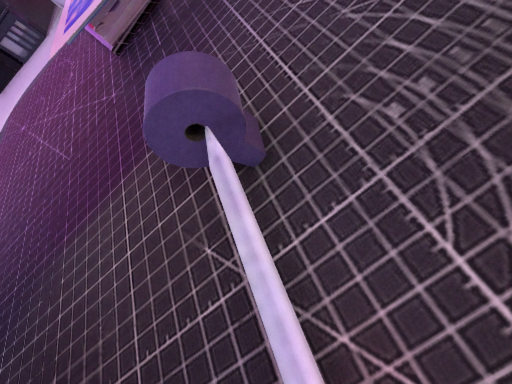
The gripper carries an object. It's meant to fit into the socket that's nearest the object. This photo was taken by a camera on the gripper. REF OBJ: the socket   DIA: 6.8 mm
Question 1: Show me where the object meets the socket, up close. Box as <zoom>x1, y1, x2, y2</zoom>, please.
<zoom>140, 80, 250, 190</zoom>
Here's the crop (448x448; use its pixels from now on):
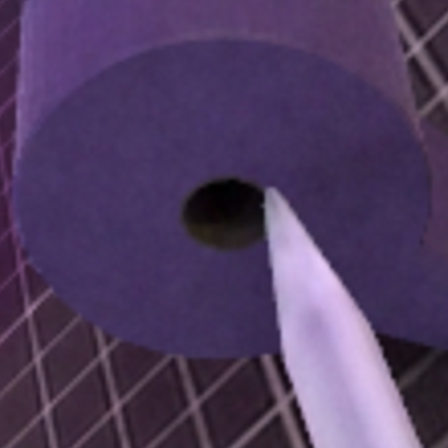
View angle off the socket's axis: 40°
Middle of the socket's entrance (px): (228, 214)

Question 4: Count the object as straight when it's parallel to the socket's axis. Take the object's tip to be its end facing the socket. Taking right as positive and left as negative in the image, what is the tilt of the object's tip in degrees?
-8°

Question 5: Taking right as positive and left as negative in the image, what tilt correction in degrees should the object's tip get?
8°
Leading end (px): (269, 191)
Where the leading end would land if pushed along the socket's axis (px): (269, 185)

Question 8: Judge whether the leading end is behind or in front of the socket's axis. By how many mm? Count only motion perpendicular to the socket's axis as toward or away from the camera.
2.5 mm in front

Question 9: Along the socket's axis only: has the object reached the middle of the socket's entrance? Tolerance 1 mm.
Yes
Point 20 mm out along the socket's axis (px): (246, 403)
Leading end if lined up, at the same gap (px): (229, 221)
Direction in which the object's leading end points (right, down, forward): [-0.31, -0.68, 0.67]
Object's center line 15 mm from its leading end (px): (317, 314)

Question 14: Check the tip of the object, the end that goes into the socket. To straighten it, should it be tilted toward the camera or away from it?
Toward the camera

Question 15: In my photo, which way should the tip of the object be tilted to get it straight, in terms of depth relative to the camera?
Toward the camera
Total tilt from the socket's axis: 9°
